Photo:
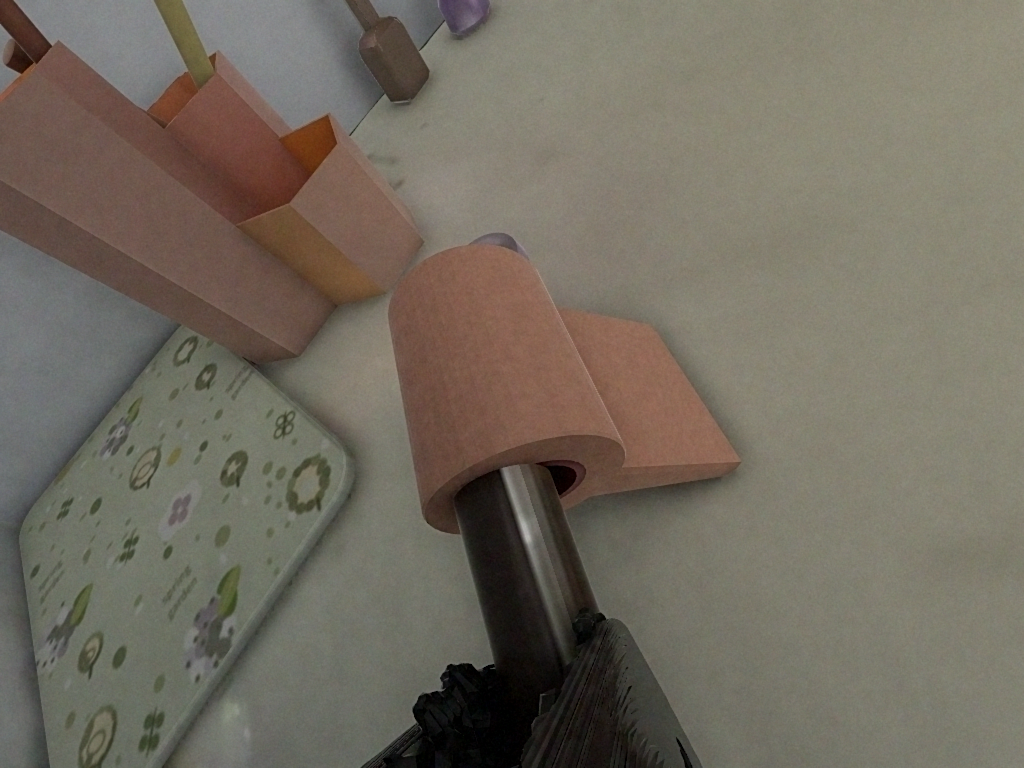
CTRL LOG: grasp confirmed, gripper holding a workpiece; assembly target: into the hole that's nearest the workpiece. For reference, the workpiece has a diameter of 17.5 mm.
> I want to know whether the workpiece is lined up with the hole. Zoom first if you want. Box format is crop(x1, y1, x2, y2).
crop(320, 428, 660, 768)
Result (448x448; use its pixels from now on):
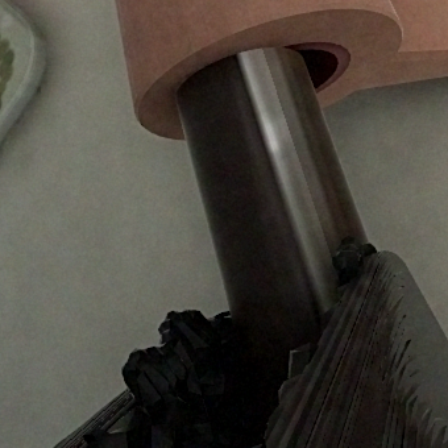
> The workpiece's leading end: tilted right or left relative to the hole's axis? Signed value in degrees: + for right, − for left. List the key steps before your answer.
Leading end at [240, 82]
20 mm back along its center line: [291, 244]
If it were straight, that would be at [289, 245]
The difference has a component of 2.3 px right
At about 9.0 px/mm, that's 2.3 / 9.0 = 0.3 mm
Its back end leans asin(0.3 / 20) = 1° that way, so its leading end points left
=> -1
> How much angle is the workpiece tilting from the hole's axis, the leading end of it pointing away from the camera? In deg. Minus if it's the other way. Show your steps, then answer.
If it were straight, the workpiece would be seen about 68° from end-on
It's seen about 68° from end-on
Its back end leans 68 - 68 = 0°
=> 0
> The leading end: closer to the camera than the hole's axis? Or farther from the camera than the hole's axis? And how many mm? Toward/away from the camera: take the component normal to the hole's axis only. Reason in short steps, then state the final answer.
Leading end at [240, 82], hole at [274, 83]
Gap along the axis ≈ 0.3 mm
Pushed straight in, it lands at [240, 80]
Its miss has a component of 13.9 px closer to the camera
Scale that way ≈ 2.75 px/mm
Offset = 13.9 / 2.75 = 5.1 mm
=> 5.1 mm closer
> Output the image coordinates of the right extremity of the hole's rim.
[338, 62]
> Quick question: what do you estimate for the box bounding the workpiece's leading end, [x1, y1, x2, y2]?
[175, 47, 303, 112]
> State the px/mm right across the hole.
7.2
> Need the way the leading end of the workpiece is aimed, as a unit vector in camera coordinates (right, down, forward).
[-0.29, -0.77, 0.57]
